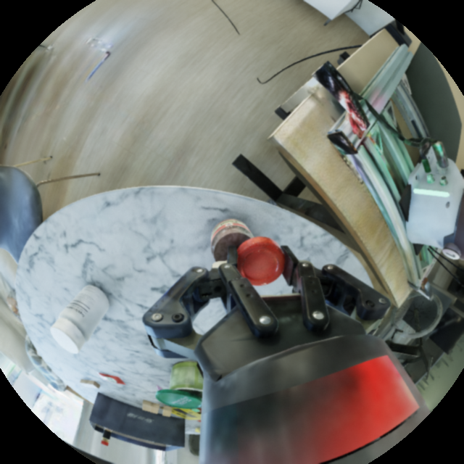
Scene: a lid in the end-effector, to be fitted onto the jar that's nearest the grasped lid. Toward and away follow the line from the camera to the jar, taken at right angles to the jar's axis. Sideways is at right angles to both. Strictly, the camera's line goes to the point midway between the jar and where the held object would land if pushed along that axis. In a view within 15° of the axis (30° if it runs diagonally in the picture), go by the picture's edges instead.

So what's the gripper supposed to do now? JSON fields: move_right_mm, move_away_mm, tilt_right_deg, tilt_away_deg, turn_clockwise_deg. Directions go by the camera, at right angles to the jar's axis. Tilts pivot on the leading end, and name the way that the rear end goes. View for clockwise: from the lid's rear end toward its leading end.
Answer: {"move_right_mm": -17.4, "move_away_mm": -11.0, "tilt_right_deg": 8, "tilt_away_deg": -3, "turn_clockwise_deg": 0}
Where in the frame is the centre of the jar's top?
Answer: [235, 253]
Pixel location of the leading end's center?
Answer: [258, 258]
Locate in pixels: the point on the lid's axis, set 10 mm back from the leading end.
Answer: [260, 264]
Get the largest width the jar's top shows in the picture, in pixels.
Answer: 43
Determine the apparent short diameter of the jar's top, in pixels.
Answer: 39
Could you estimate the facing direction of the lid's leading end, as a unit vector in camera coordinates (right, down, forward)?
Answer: [0.00, -0.38, 0.92]
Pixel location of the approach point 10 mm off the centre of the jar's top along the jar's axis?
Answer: [236, 258]
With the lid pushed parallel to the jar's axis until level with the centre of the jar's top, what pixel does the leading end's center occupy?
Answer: [257, 255]
